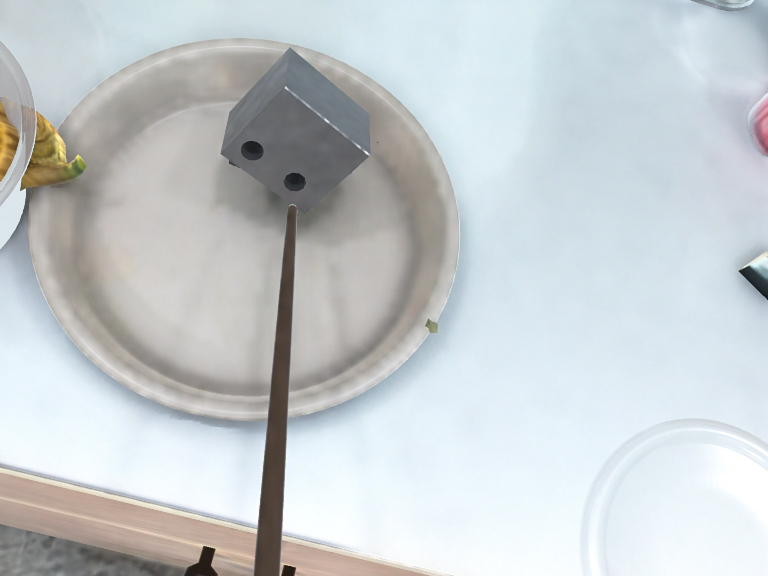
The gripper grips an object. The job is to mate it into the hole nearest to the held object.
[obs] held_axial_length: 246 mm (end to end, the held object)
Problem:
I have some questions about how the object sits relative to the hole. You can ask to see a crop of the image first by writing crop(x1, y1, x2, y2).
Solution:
crop(230, 140, 360, 270)
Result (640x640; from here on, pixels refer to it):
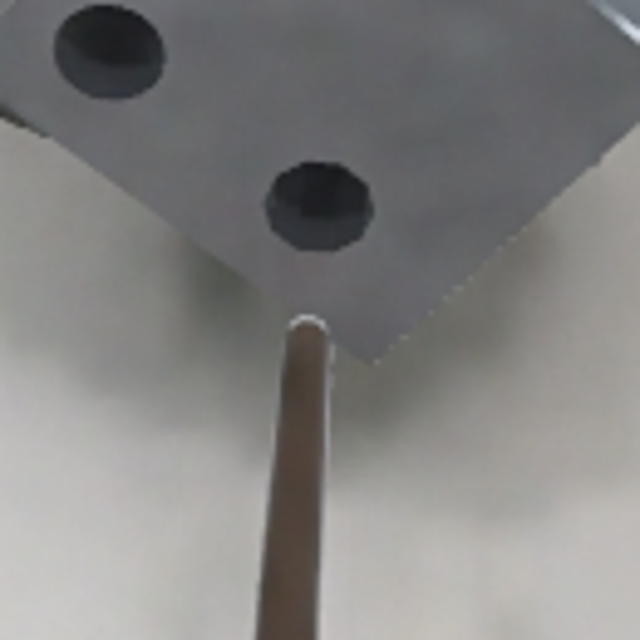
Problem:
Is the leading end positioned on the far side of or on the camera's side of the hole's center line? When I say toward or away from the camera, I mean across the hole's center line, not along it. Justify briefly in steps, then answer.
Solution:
Leading end at (308, 330), hole at (319, 207)
Gap along the axis ≈ 20.7 mm
Pushed straight in, it lands at (319, 189)
Its miss has a component of 17.6 px towards the camera
Scale that way ≈ 9.52 px/mm
Offset = 17.6 / 9.52 = 1.8 mm
So: camera's side
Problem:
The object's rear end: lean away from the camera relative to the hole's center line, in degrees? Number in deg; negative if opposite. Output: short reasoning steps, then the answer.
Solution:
If it were straight, the object would be seen about 36° from end-on
It's seen about 39° from end-on
Its rear end leans 39 - 36 = 3° away from the camera, so its leading end points towards the camera
So: +3
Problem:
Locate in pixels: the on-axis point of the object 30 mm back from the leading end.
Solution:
(290, 574)
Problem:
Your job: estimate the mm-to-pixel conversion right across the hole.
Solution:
11.5
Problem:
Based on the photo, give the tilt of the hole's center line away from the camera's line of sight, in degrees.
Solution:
34°
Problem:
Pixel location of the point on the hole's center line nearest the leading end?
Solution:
(307, 348)
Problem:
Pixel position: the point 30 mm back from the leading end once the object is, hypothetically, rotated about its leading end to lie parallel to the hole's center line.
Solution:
(288, 558)
